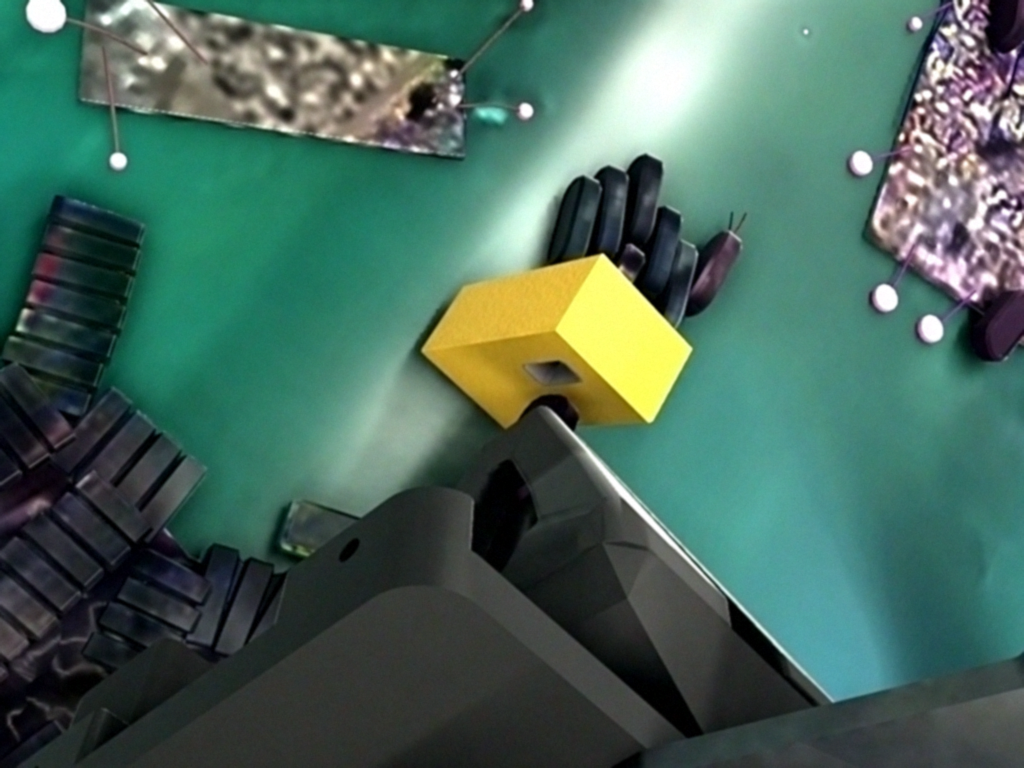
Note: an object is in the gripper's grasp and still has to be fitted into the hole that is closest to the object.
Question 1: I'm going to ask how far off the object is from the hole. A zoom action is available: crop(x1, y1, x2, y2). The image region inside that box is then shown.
crop(480, 300, 640, 460)
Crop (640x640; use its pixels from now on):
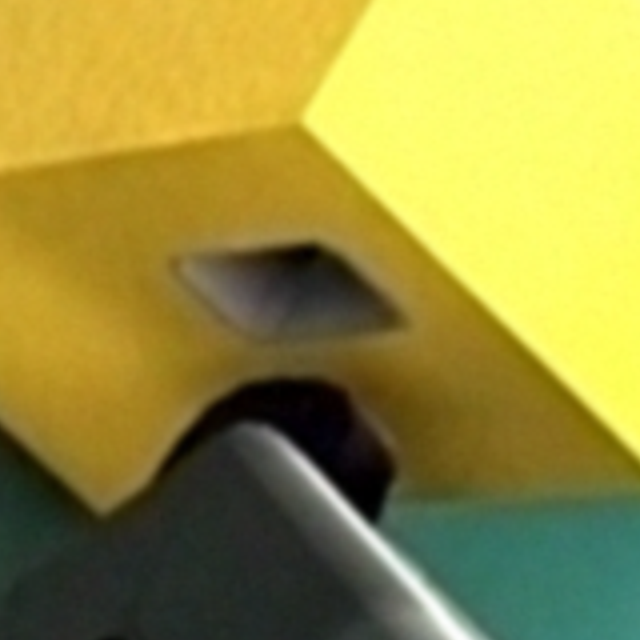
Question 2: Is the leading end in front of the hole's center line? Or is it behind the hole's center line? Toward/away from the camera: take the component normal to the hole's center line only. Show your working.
Leading end at (331, 400), hole at (288, 293)
Gap along the axis ≈ 1.1 mm
Pushed straight in, it lands at (342, 380)
Its miss has a component of 47.2 px away from the viewer
Scale that way ≈ 9.54 px/mm
Offset = 47.2 / 9.54 = 4.9 mm
Answer: behind
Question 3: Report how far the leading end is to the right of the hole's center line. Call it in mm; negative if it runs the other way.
4.0
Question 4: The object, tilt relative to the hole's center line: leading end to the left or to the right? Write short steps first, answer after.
Leading end at (331, 400)
10 mm back along its center line: (213, 577)
If it were straight, that would be at (224, 581)
The difference has a component of 11.0 px to the left
At about 23.03 px/mm, that's 11.0 / 23.03 = 0.5 mm
Its tail end leans asin(0.5 / 10) = 3° that way, so its leading end points to the right
Answer: right
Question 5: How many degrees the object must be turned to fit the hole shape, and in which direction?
7° counterclockwise
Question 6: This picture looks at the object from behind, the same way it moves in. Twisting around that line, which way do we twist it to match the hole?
Counterclockwise.
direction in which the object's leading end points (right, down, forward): [0.53, -0.77, 0.37]
